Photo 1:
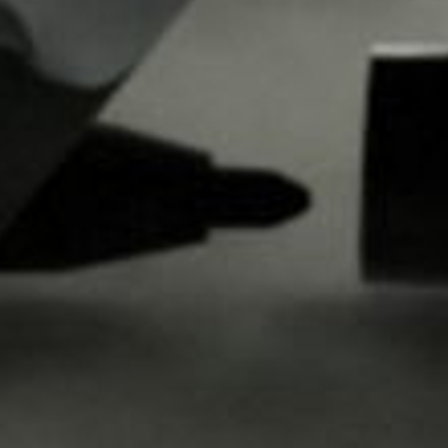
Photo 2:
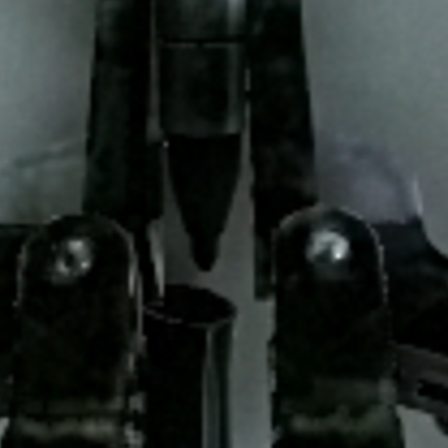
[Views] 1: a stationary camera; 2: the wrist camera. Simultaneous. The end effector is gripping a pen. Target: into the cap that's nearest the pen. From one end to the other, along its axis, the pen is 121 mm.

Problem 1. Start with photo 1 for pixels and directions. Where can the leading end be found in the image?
(312, 200)

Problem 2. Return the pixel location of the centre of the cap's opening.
(368, 165)

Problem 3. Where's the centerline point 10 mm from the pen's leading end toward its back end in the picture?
(158, 195)

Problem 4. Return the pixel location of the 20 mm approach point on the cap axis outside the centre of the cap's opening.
(53, 155)

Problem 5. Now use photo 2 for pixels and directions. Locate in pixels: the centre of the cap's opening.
(184, 303)

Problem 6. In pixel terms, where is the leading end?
(205, 272)

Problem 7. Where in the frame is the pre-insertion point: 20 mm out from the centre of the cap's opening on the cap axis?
(210, 170)

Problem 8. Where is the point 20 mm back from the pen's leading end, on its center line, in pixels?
(203, 142)

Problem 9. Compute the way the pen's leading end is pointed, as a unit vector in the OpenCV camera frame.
[0.01, 0.95, 0.32]

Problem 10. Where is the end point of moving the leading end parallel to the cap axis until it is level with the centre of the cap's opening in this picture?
(200, 295)

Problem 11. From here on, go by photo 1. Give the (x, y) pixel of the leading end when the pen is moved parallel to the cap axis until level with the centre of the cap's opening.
(369, 202)

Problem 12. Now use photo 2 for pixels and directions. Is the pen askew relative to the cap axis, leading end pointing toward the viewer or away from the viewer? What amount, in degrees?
7° away

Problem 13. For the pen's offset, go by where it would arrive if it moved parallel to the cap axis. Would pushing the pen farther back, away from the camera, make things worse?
Yes

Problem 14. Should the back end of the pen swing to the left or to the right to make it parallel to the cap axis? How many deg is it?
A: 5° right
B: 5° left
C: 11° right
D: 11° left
C
